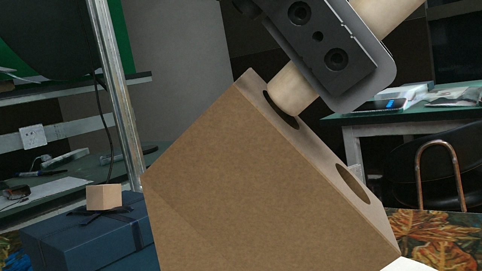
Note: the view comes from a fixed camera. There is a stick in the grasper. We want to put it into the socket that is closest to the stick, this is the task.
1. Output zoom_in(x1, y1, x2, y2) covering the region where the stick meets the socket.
zoom_in(220, 0, 400, 180)
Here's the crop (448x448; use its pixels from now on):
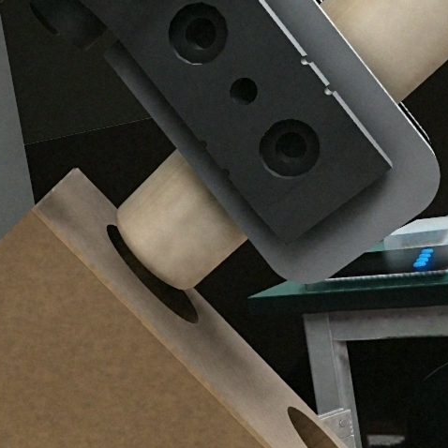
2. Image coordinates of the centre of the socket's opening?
(153, 273)
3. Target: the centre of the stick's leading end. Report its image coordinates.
(150, 253)
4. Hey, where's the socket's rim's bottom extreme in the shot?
(198, 322)
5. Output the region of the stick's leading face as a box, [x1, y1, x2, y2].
[110, 212, 188, 294]
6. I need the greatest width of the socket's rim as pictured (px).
132
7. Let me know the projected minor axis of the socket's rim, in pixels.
27
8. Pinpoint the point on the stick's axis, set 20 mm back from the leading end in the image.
(258, 150)
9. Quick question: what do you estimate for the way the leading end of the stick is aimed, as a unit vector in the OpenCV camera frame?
[-0.66, 0.63, 0.40]
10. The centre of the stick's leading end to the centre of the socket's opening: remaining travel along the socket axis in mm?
2 mm
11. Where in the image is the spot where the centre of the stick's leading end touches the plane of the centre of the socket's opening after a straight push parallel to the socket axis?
(139, 262)
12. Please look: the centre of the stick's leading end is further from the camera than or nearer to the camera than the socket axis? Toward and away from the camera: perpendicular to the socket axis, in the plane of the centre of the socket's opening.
nearer
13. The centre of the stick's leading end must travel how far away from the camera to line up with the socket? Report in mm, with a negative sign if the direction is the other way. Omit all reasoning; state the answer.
2
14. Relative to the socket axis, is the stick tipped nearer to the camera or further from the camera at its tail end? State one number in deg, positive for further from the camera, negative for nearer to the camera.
-6
